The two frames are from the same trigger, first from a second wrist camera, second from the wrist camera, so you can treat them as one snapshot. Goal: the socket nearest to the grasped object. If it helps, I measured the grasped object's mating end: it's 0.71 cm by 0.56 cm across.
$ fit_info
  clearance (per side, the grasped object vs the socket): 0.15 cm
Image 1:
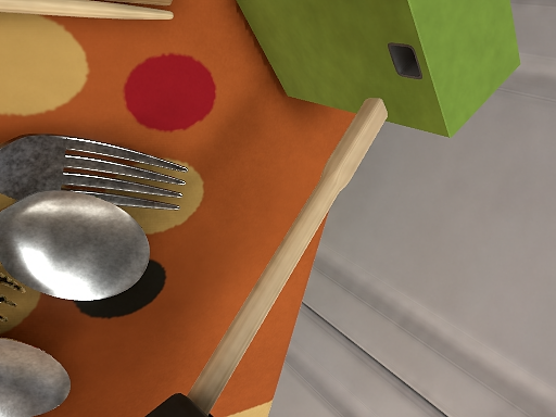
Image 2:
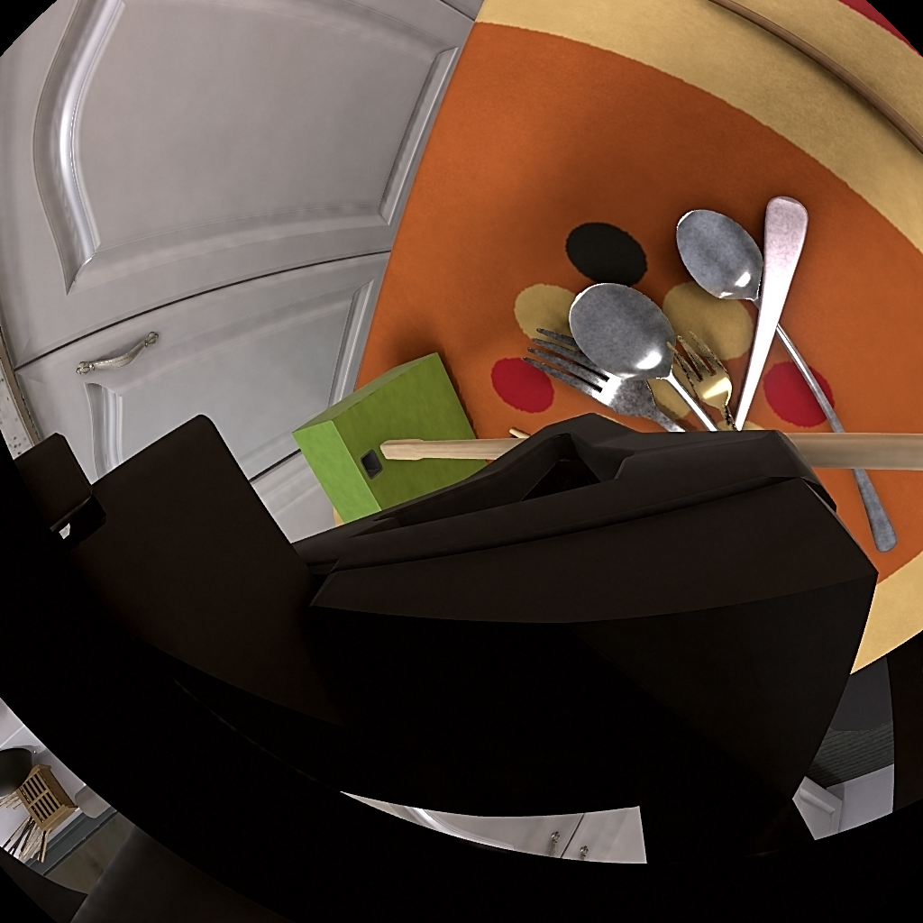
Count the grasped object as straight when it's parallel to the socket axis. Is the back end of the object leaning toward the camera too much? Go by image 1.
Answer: Yes
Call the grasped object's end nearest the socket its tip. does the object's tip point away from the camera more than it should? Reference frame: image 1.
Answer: yes
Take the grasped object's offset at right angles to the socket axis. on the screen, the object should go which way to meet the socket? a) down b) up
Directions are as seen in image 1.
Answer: b
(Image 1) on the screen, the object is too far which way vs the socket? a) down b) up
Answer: a
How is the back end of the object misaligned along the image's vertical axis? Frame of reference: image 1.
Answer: Tilted down
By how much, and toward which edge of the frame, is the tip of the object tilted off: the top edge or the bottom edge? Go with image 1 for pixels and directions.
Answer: 11° toward the top edge
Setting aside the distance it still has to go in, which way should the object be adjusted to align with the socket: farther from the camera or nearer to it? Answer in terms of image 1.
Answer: Nearer
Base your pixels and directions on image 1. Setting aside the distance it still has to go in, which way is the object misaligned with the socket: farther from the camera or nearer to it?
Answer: Farther
